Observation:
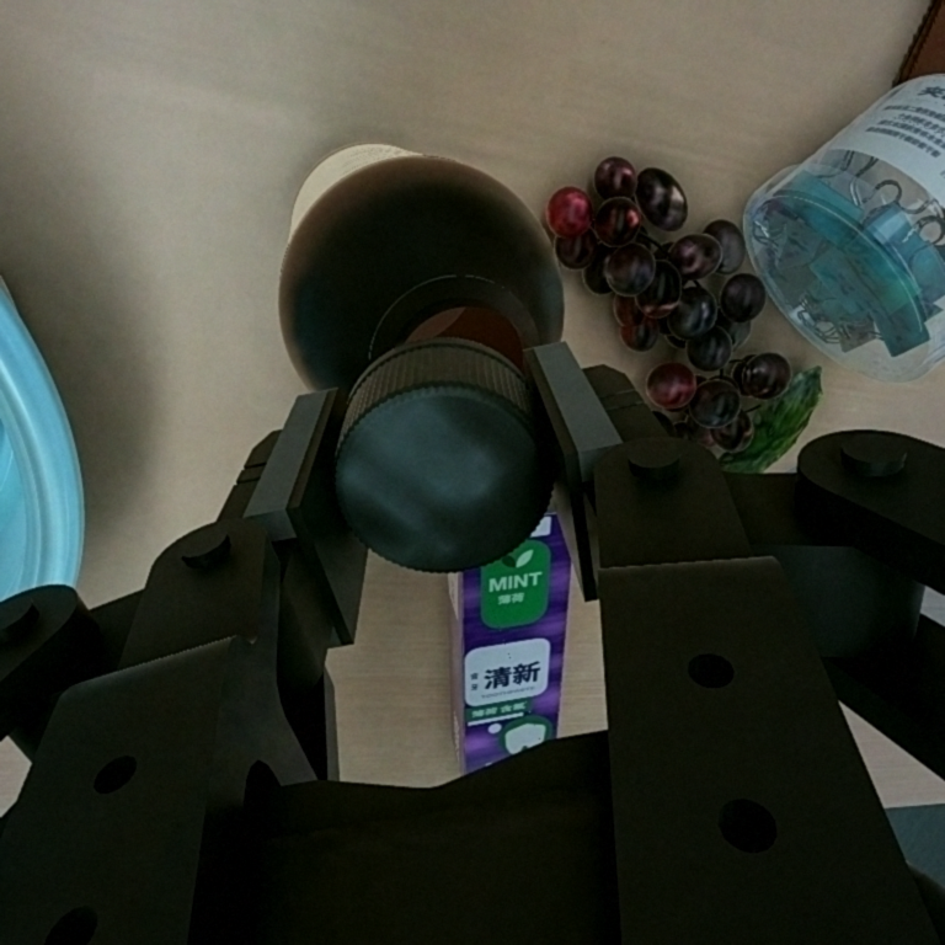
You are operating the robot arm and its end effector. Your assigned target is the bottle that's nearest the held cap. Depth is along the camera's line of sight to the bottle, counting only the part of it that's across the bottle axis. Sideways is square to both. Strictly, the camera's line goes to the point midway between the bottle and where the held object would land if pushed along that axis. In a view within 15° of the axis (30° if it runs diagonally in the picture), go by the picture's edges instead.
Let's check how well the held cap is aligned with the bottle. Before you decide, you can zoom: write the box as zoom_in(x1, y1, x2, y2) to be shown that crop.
zoom_in(240, 160, 670, 590)
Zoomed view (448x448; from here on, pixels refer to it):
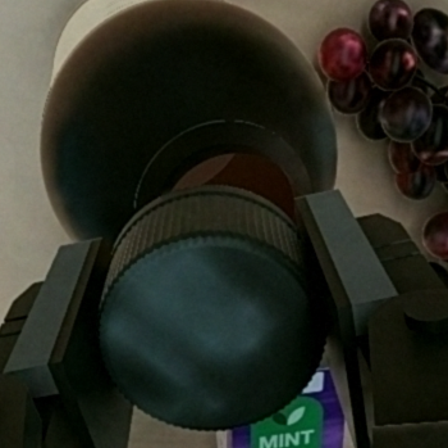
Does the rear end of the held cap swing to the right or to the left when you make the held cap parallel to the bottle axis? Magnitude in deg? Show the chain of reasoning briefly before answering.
Leading end at (211, 283)
10 mm back along its center line: (212, 315)
If it were straight, that would be at (224, 313)
The difference has a component of 12.0 px to the left
At about 7.25 px/mm, that's 12.0 / 7.25 = 1.7 mm
Its rear end leans asin(1.7 / 10) = 10° that way, so its leading end points to the right
Answer: Right, 10°
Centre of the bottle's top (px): (226, 214)
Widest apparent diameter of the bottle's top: 182 px
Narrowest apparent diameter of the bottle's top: 170 px
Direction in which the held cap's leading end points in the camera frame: [-0.05, -0.49, 0.87]
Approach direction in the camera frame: [-0.22, -0.46, 0.86]
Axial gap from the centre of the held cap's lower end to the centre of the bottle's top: 20.7 mm
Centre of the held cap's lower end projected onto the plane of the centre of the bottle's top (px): (190, 235)
